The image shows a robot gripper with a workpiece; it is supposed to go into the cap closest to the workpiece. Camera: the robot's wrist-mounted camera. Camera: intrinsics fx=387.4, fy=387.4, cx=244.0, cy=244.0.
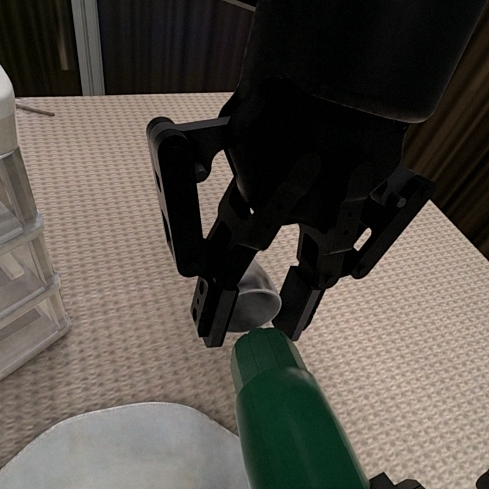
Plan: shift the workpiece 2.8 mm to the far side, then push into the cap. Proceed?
No. Swing the workpiece's back end 21° to the far side, pivoting on its leading end. Then make that move, and guide it straight in.
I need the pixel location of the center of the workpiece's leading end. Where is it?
[260, 351]
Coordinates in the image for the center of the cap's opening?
[247, 313]
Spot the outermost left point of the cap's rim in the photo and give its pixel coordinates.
[217, 324]
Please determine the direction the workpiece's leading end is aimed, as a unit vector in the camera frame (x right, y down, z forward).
[-0.19, -0.41, 0.89]
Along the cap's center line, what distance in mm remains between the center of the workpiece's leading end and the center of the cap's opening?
24.9 mm
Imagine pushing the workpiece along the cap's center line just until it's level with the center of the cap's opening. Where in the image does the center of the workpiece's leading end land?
[246, 310]
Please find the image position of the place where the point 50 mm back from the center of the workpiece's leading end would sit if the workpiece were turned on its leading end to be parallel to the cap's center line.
[299, 459]
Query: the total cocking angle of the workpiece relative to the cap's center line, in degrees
21°
